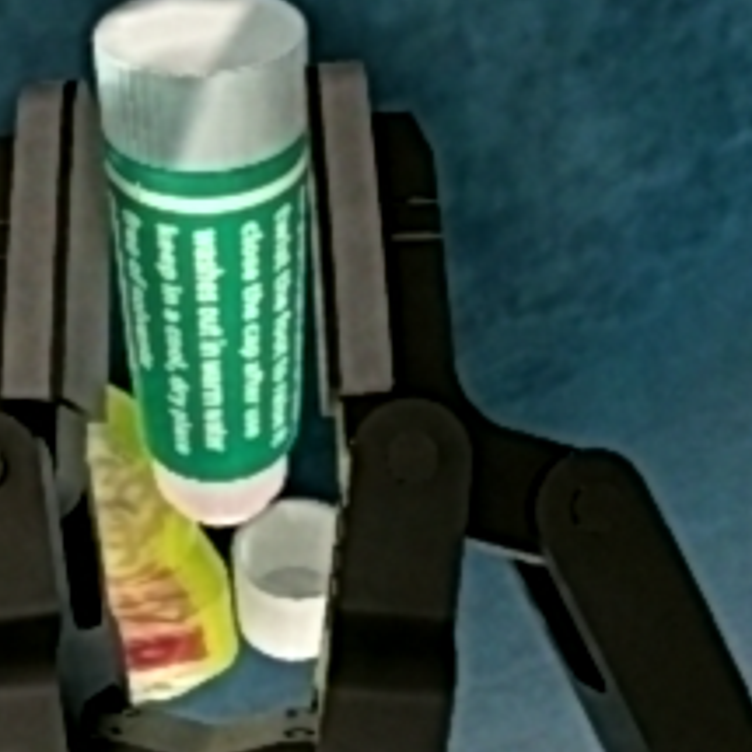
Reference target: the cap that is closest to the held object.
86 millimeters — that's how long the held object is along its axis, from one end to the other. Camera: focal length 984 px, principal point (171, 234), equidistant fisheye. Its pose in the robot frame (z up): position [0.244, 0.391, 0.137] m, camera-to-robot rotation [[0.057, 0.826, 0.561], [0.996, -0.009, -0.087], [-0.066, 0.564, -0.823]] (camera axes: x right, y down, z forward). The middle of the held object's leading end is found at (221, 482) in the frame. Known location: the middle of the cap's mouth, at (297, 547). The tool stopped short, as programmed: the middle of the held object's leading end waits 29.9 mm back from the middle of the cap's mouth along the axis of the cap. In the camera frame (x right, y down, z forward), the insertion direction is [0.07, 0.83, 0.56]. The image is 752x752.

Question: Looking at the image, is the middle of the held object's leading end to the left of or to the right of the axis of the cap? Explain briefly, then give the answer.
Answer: Leading end at (221, 482), cap at (297, 547)
Gap along the axis ≈ 29.9 mm
Pushed straight in, it lands at (225, 581)
Its miss has a component of 71.5 px left
Scale that way ≈ 5.02 px/mm
Offset = 71.5 / 5.02 = 14.2 mm
So: left
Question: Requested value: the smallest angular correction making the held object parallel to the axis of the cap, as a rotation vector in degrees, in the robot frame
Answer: [0, -3, 0]
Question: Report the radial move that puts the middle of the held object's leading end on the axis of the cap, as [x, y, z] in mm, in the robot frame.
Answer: [-0.1, 14.2, -8.6]
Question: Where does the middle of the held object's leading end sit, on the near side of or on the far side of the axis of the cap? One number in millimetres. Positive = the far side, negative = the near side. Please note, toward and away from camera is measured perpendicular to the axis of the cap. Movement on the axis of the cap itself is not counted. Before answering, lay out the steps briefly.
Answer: Leading end at (221, 482), cap at (297, 547)
Gap along the axis ≈ 29.9 mm
Pushed straight in, it lands at (225, 581)
Its miss has a component of 33.9 px to the near side
Scale that way ≈ 3.96 px/mm
Offset = 33.9 / 3.96 = 8.6 mm
So: -8.6
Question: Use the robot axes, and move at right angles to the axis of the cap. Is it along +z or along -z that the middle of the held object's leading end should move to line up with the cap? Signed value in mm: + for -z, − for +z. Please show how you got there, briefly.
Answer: Move right ≈ 14.2 mm, along [-0.01, 1.00, 0.00]
Move to the far side ≈ 8.5 mm, along [0.00, 0.00, -1.00]
z: 14.2 × 0.0 + 8.5 × -1.0 = -8.5 mm
So: 8.5
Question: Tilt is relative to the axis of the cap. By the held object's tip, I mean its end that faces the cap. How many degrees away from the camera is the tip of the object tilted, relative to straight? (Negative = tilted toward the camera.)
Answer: 3°
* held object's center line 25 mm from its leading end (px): (217, 384)
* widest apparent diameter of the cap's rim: 112 px
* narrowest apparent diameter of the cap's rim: 87 px
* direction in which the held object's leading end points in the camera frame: [0.06, 0.80, 0.60]
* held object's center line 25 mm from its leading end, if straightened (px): (215, 378)
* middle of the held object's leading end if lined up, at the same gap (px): (301, 446)
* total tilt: 3°
